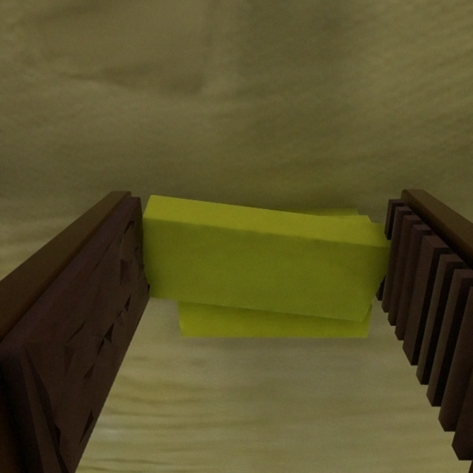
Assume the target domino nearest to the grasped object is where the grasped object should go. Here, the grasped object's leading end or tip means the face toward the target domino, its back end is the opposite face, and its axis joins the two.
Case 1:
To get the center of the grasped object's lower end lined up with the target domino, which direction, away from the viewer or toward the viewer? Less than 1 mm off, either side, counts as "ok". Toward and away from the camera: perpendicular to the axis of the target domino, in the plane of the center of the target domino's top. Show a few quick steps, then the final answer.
Leading end at (262, 249), target domino at (273, 305)
Gap along the axis ≈ 3.6 mm
Pushed straight on, it lands at (262, 240)
Its miss has a component of 65.4 px toward the viewer
Scale that way ≈ 3.72 px/mm
Offset = 65.4 / 3.72 = 17.6 mm
Answer: away
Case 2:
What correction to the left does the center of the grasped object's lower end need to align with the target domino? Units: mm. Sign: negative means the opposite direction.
-1.9
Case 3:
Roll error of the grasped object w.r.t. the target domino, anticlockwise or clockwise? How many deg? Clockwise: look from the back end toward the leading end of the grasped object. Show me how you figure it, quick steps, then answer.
Across its leading end, its midline runs from (150, 235) to (371, 262)
Matched to the target domino, that would run from (152, 250) to (375, 248)
So it's rolled about 10° clockwise
Answer: 10° clockwise
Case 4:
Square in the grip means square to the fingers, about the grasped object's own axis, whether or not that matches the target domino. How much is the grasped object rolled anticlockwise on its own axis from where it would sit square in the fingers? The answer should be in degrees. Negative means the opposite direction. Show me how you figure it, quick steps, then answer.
Across its leading end, its midline runs from (150, 235) to (371, 262)
Square in the fingers, that would run from (152, 249) to (375, 249)
So it's rolled about 9° clockwise
Answer: -9
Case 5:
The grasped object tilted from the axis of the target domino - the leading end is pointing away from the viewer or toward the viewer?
toward
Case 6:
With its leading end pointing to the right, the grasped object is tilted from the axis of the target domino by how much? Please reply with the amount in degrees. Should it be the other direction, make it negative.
0
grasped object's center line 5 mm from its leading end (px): (262, 266)
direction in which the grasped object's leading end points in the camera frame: [0.03, -0.62, 0.78]
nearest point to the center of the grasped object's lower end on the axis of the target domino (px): (274, 315)
